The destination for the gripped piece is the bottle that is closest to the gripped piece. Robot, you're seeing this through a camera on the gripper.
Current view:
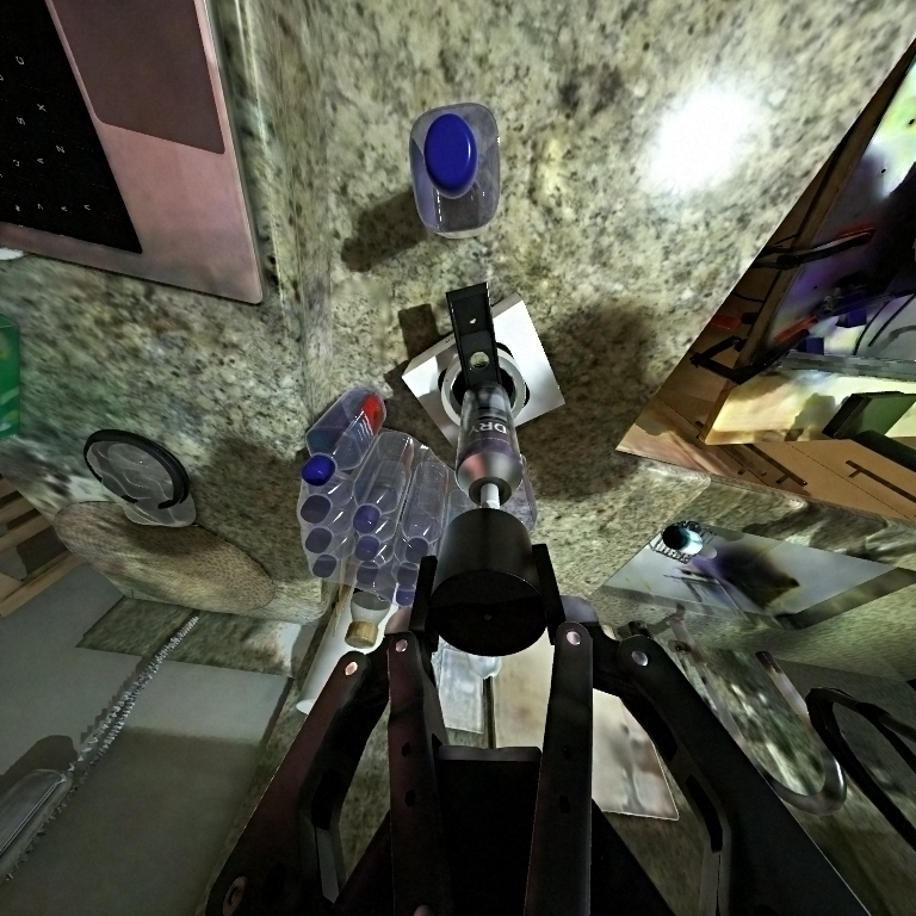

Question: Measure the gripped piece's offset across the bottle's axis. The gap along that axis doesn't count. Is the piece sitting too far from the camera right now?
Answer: Yes

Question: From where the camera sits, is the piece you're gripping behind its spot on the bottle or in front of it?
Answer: Behind

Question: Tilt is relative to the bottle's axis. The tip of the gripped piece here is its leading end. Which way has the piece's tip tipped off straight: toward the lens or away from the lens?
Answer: Away from the lens, by 16°.

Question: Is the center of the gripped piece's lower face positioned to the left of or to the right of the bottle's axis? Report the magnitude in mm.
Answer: 3.6 mm left

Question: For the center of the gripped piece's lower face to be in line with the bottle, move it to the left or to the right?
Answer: right
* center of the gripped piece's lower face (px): (486, 546)
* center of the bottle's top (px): (490, 507)
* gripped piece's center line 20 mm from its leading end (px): (486, 571)
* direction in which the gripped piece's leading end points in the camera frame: [0.08, -0.36, 0.93]
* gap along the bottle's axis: 27.8 mm
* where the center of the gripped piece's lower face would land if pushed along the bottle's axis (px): (485, 510)
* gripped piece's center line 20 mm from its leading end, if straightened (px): (487, 578)
